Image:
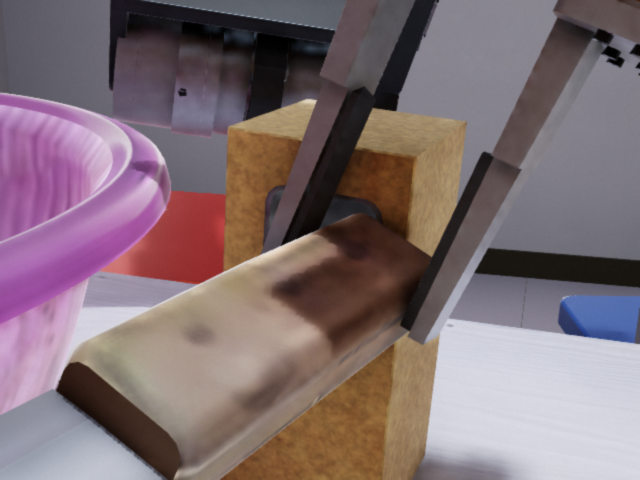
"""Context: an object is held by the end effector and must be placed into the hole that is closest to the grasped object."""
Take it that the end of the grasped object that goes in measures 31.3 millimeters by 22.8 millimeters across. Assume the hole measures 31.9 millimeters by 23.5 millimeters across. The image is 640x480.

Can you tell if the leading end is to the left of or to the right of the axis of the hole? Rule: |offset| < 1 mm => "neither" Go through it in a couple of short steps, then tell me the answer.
Leading end at (385, 269), hole at (320, 236)
Gap along the axis ≈ 1.8 mm
Pushed straight in, it lands at (387, 267)
Its miss has a component of 67.5 px to the right
Scale that way ≈ 3.45 px/mm
Offset = 67.5 / 3.45 = 19.6 mm
Answer: right
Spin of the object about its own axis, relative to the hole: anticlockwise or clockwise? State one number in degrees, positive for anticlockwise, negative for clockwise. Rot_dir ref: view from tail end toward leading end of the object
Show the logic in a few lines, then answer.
Across its leading end, its midline runs from (340, 238) to (432, 302)
Matched to the hole, that would run from (335, 257) to (439, 283)
So it's rolled about 22° clockwise
Answer: -22
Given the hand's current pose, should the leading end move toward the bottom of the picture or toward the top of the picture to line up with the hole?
up
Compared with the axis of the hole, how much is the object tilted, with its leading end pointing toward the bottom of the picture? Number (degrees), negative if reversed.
3
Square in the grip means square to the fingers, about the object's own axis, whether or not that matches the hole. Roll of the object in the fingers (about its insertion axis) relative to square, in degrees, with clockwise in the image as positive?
7°
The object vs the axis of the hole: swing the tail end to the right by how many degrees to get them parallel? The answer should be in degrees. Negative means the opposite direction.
6
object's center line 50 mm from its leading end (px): (292, 327)
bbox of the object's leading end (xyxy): [330, 213, 444, 327]
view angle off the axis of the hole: 28°
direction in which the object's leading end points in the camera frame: [0.47, -0.22, 0.85]
